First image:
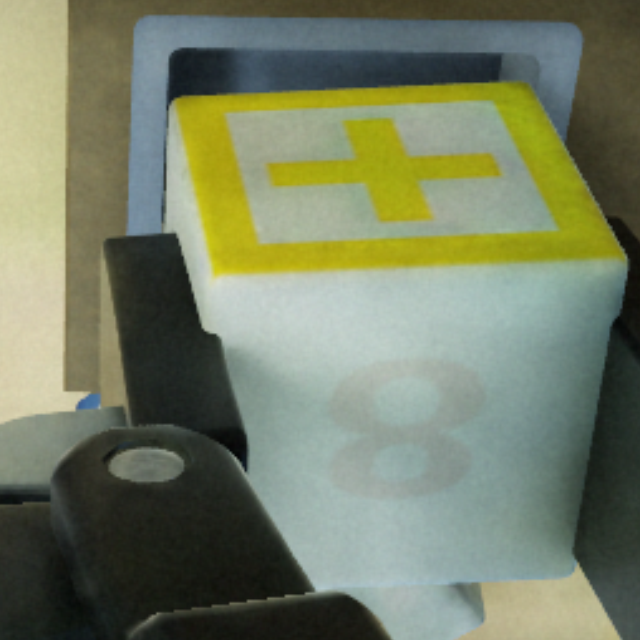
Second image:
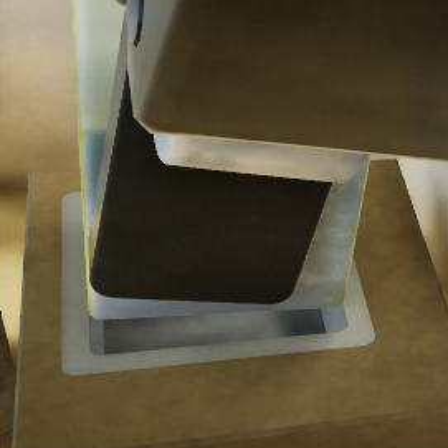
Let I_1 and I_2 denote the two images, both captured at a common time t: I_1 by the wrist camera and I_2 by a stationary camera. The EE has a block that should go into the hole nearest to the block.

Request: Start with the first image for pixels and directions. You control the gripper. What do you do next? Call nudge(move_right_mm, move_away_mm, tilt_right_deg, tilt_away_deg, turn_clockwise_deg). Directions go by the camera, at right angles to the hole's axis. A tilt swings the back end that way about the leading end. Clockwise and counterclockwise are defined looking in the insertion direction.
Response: nudge(0.4, 0.0, -7, 3, 1)

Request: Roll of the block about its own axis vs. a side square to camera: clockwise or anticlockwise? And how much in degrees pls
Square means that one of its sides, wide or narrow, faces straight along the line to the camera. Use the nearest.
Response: 19 degrees clockwise
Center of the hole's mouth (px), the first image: (338, 204)
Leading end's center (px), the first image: (336, 239)
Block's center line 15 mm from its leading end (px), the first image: (369, 337)
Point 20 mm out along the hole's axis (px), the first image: (351, 344)
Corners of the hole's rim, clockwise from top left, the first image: (169, 44), (543, 54), (493, 350), (156, 336)
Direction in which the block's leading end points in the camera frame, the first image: [-0.01, -0.54, 0.84]
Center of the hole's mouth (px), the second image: (214, 265)
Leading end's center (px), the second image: (211, 233)
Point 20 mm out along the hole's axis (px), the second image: (204, 140)
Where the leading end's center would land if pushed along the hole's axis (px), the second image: (213, 263)
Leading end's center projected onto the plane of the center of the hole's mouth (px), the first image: (333, 204)
